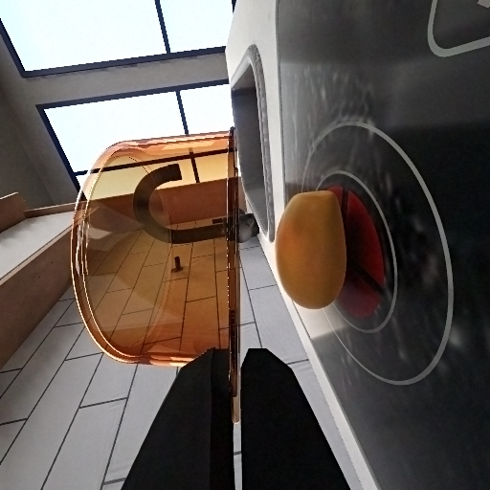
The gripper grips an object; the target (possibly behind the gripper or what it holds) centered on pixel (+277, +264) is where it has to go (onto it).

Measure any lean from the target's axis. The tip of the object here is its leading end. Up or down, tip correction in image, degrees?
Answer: Up 9°
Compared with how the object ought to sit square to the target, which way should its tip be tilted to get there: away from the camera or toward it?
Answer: Away from the camera
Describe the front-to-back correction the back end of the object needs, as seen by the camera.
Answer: Leaning toward the camera
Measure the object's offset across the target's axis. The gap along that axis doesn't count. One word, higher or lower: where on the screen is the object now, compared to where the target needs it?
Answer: higher
